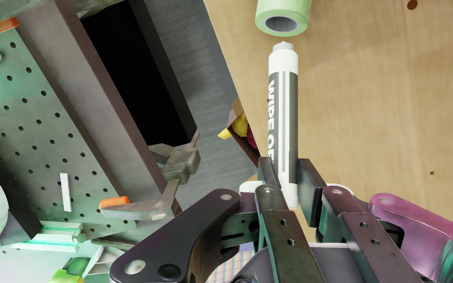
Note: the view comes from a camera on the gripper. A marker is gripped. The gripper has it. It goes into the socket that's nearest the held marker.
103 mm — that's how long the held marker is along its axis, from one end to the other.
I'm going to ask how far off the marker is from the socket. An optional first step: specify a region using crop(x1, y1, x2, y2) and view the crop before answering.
crop(210, 0, 400, 190)
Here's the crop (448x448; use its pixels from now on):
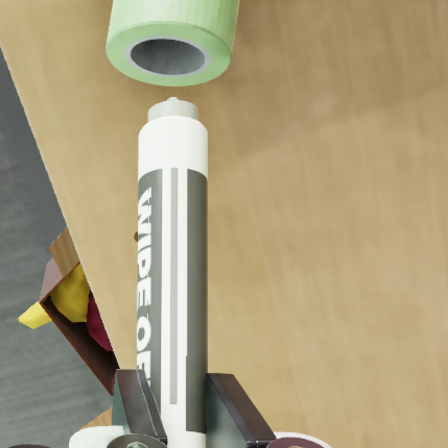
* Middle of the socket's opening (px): [167, 57]
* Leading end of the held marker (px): [172, 97]
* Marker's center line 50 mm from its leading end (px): [172, 279]
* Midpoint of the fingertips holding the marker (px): [170, 406]
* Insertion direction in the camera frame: [0.16, -0.98, 0.09]
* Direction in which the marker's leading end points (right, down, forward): [0.04, -0.98, 0.18]
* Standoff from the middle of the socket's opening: 13.8 mm
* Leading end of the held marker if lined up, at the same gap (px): [160, 105]
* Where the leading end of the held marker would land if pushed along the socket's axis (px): [180, 48]
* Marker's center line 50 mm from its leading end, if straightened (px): [145, 280]
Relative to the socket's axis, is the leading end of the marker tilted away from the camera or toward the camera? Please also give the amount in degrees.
Away, 4.5 deg
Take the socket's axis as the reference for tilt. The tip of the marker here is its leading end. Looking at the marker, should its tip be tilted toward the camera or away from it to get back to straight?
toward
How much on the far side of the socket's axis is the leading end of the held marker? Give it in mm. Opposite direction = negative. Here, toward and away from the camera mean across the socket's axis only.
-5.4
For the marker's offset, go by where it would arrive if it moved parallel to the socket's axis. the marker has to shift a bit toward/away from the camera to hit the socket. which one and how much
away, 5.4 mm
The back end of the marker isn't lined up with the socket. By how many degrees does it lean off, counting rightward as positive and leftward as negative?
+7.4°
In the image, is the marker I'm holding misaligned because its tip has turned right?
No
